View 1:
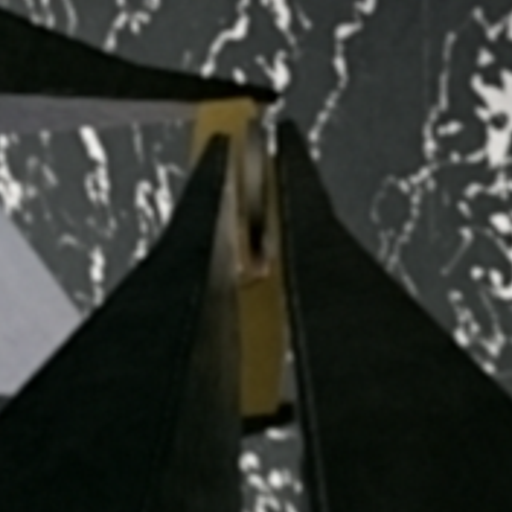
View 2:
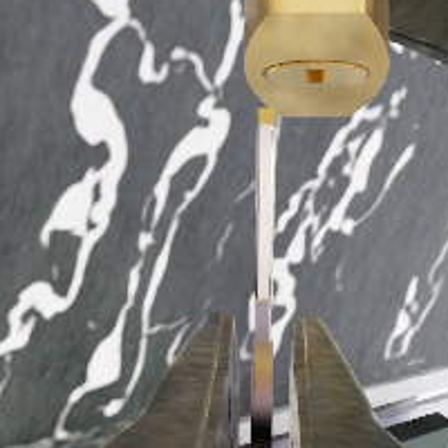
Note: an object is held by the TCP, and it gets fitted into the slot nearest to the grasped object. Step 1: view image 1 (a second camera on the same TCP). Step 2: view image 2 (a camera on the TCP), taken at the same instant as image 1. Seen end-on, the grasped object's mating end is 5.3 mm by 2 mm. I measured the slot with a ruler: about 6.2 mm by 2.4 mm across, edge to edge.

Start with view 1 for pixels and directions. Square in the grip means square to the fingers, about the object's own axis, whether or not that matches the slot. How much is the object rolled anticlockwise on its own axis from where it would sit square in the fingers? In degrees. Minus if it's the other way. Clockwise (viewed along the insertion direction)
1
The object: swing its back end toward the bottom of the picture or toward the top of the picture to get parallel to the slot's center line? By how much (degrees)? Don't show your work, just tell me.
9° down
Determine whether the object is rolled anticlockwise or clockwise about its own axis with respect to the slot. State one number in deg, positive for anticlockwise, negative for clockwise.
-1
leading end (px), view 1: (268, 246)
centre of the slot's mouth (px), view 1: (236, 249)
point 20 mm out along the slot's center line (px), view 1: (225, 247)
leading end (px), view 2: (266, 108)
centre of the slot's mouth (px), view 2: (316, 75)
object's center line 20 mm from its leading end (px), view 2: (263, 291)
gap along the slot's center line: 0.0036 m
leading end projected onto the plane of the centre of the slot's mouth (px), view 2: (266, 75)
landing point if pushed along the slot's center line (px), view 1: (269, 247)
